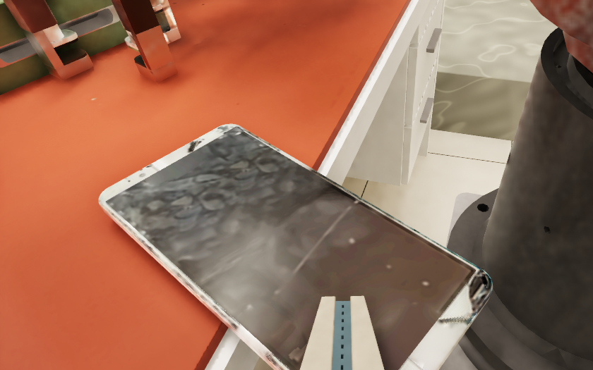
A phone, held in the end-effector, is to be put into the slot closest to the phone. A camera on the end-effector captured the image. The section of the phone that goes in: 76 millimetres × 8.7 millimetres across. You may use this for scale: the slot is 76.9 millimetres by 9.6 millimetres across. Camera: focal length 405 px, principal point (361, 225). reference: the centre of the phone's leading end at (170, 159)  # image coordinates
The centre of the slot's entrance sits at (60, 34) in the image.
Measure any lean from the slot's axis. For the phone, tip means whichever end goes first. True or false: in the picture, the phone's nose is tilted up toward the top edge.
True
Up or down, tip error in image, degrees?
Up 4°
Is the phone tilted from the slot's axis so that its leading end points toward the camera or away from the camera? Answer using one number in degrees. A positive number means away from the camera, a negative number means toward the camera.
0
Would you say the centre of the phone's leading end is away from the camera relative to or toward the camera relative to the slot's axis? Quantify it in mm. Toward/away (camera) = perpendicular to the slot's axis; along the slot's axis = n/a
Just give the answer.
toward, 9.1 mm
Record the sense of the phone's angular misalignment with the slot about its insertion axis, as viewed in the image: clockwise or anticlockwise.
clockwise
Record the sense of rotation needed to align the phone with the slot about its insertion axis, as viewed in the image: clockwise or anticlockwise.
anticlockwise
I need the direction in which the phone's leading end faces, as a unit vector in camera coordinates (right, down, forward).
[-0.77, -0.49, 0.42]
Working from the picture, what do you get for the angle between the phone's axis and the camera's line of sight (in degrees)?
40°
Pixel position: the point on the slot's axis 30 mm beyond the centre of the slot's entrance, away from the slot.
(83, 45)
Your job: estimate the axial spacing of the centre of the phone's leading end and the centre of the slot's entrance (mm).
159.8 mm
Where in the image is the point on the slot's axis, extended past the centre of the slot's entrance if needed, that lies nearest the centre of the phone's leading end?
(215, 108)
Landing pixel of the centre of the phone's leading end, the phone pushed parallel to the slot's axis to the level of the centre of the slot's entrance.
(21, 70)
